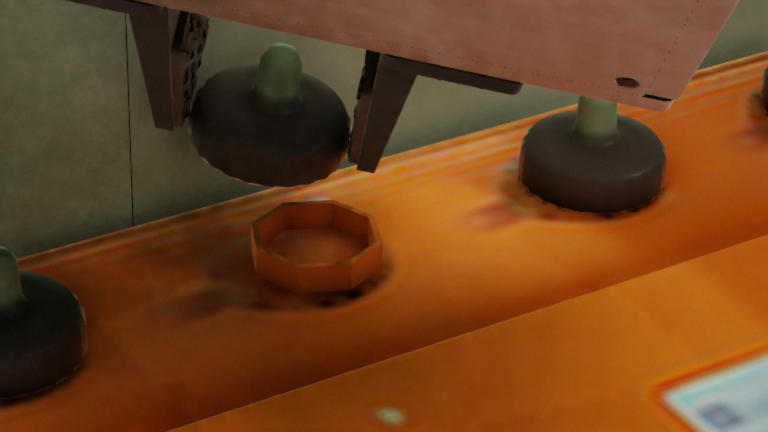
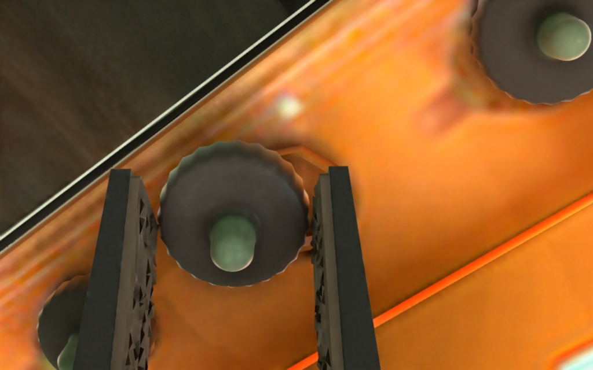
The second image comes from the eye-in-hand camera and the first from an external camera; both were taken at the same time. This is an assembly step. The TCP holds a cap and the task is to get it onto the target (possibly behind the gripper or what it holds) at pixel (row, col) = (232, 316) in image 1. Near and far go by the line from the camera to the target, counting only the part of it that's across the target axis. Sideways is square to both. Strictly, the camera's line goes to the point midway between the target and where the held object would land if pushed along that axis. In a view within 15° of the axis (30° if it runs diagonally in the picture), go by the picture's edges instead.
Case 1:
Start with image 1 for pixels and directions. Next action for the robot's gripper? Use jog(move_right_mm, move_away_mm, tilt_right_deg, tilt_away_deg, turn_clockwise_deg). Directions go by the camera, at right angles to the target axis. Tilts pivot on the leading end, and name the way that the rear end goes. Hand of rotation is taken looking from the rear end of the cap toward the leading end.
jog(11.2, -7.4, -8, 6, 0)
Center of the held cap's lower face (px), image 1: (266, 142)
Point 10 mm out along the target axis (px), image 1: (316, 194)
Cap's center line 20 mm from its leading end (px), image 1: (280, 67)
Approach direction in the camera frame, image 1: [-0.03, 0.86, 0.51]
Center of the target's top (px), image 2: (292, 204)
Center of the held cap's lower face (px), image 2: (235, 207)
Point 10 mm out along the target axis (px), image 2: (288, 218)
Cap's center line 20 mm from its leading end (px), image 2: (232, 248)
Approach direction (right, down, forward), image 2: [0.10, -0.33, 0.94]
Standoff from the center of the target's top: 19.0 mm
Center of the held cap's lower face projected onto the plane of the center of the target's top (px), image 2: (248, 182)
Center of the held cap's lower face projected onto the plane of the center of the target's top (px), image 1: (266, 215)
